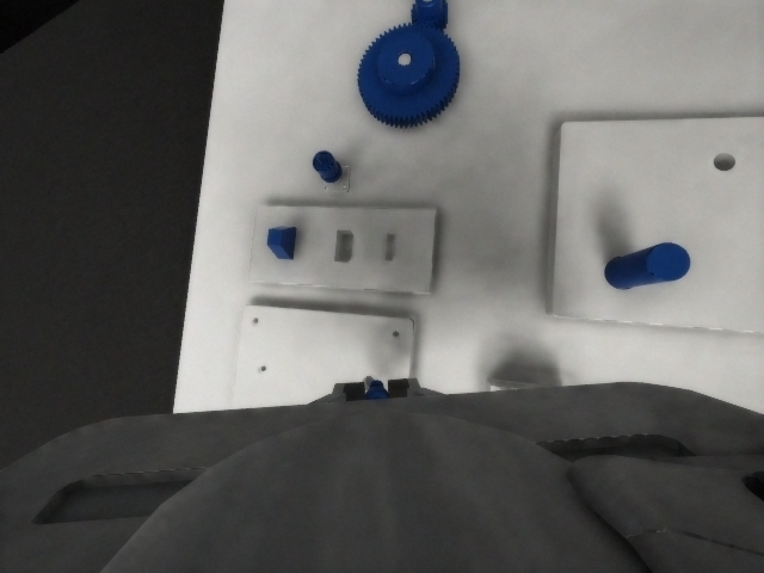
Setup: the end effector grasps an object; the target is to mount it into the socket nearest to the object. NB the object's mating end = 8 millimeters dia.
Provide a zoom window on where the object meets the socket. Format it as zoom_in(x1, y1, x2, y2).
zoom_in(320, 310, 440, 430)
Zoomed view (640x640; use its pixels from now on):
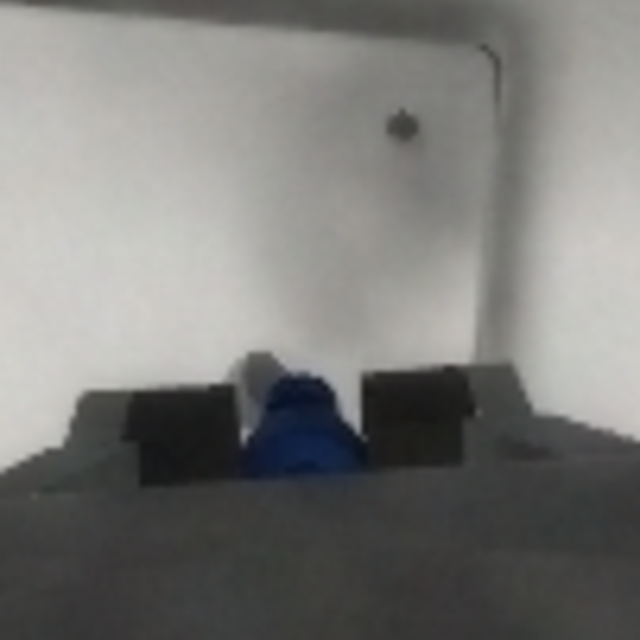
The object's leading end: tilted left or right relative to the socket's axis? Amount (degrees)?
Left, 13°
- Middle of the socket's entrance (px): [258, 391]
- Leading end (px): [301, 410]
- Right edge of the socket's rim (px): [295, 393]
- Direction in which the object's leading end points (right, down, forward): [-0.03, 0.01, 1.00]
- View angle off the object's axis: 16°
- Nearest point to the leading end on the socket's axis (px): [238, 408]
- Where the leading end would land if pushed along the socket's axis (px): [318, 392]
